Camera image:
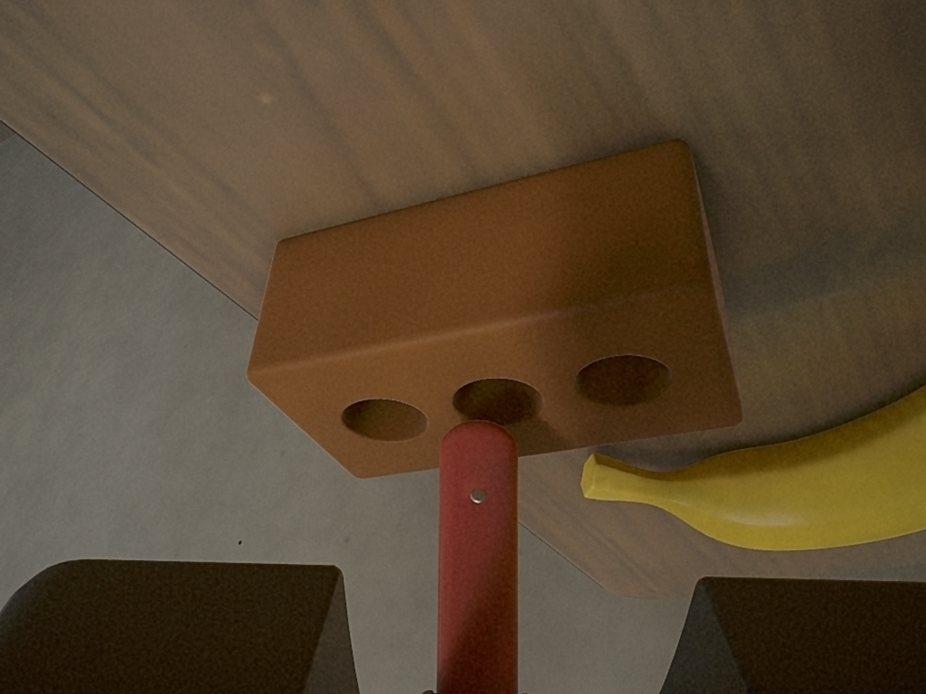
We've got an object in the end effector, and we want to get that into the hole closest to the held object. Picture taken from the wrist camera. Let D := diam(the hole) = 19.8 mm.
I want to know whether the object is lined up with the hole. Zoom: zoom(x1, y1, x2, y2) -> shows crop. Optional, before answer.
zoom(340, 304, 730, 694)
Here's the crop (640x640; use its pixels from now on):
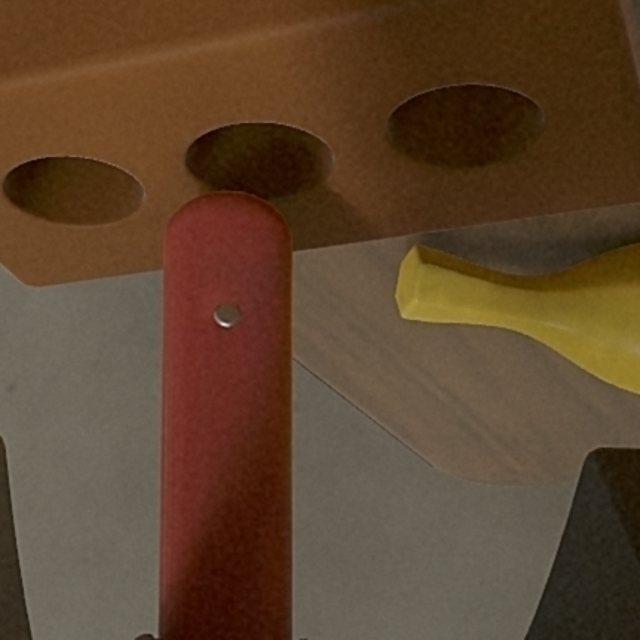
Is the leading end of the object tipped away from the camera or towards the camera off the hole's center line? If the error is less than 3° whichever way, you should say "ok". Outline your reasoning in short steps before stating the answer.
Leading end at (228, 201)
30 mm back along its center line: (226, 425)
If it were straight, that would be at (223, 419)
The difference has a component of 5.7 px away from the camera
At about 2.98 px/mm, that's 5.7 / 2.98 = 1.9 mm
Its tail end leans asin(1.9 / 30) = 4° that way, so its leading end points towards the camera
=> Towards
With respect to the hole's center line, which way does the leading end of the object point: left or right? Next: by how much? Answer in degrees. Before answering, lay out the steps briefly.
Leading end at (228, 201)
30 mm back along its center line: (226, 425)
If it were straight, that would be at (223, 419)
The difference has a component of 3.1 px right
At about 8.3 px/mm, that's 3.1 / 8.3 = 0.4 mm
Its tail end leans asin(0.4 / 30) = 1° that way, so its leading end points left
=> Left, 1°
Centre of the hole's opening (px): (259, 162)
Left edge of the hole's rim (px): (185, 161)
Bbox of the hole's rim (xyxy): [186, 123, 334, 198]
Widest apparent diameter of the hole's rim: 148 px
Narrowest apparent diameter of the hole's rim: 76 px
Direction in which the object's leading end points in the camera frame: [0.02, -0.86, 0.52]
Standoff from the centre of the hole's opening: 6.0 mm
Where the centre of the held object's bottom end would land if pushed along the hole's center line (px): (229, 162)
